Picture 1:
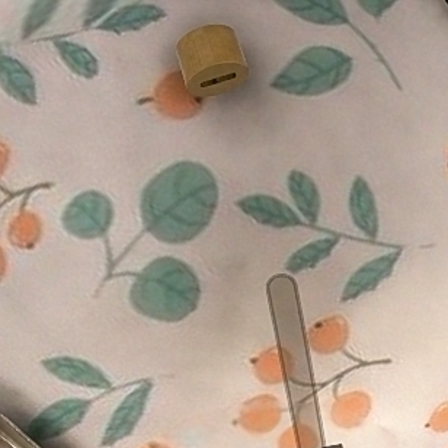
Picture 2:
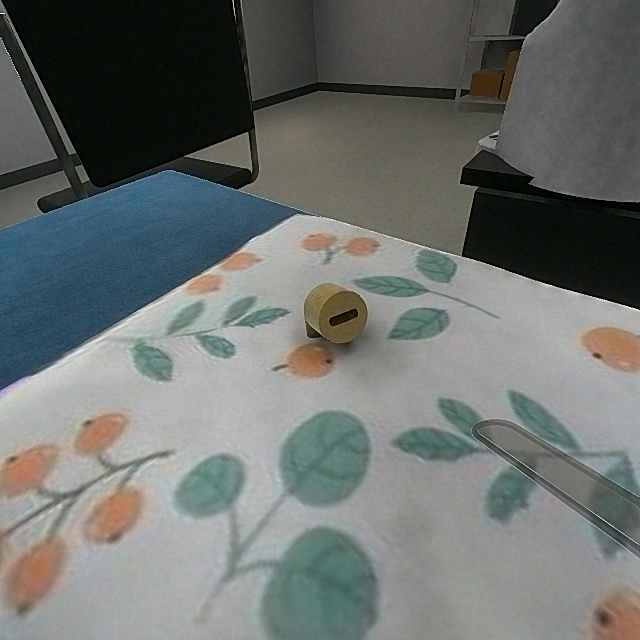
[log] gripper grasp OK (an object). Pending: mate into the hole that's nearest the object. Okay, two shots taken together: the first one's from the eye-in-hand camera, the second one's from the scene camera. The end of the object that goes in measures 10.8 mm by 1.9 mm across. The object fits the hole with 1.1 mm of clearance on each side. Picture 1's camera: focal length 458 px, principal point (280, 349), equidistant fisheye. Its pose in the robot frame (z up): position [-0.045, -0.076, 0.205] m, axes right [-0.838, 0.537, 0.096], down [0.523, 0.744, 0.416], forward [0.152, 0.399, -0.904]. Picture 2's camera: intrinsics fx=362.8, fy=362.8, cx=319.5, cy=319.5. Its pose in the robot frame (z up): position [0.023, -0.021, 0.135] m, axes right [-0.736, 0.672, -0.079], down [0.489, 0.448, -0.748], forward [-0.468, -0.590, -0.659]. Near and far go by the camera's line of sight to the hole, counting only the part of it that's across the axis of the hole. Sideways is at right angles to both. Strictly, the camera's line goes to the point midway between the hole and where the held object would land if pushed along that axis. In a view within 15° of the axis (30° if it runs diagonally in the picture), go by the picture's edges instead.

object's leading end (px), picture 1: (278, 273)
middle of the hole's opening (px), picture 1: (218, 80)
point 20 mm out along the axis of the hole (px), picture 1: (232, 127)
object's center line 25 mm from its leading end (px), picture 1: (292, 346)
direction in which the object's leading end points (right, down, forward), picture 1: [-0.18, -0.98, 0.04]
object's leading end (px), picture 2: (482, 422)
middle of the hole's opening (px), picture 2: (343, 317)
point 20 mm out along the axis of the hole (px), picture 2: (368, 332)
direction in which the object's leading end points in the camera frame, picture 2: [-0.25, -0.19, 0.95]
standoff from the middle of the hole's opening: 72.2 mm
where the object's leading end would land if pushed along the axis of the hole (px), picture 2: (348, 331)
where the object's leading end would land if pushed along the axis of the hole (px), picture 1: (221, 88)

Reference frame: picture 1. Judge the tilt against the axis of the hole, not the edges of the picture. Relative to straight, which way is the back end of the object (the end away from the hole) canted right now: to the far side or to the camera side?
Camera side

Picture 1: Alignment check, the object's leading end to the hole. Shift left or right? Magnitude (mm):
0.4 mm left

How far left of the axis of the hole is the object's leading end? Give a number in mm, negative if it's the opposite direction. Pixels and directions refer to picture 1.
-0.4

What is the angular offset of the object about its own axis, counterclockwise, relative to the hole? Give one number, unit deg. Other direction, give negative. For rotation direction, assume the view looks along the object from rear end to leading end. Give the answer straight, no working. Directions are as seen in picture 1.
-8

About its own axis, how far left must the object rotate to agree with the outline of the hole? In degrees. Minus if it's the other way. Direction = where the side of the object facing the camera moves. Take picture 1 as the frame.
8

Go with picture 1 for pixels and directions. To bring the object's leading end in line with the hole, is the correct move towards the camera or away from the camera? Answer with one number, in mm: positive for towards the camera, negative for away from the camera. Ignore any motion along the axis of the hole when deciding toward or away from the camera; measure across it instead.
6.6

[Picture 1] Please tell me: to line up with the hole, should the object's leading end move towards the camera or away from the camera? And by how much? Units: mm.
6.6 mm towards

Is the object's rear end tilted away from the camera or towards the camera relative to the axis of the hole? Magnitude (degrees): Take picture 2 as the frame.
9° towards

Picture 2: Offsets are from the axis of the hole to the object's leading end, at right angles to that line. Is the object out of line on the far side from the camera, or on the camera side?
On the far side from the camera, 5.4 mm.

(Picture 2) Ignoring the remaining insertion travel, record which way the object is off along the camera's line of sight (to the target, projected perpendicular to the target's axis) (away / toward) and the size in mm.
Away, 5.4 mm

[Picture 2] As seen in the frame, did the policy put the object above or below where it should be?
Below

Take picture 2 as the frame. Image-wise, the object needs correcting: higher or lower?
Higher
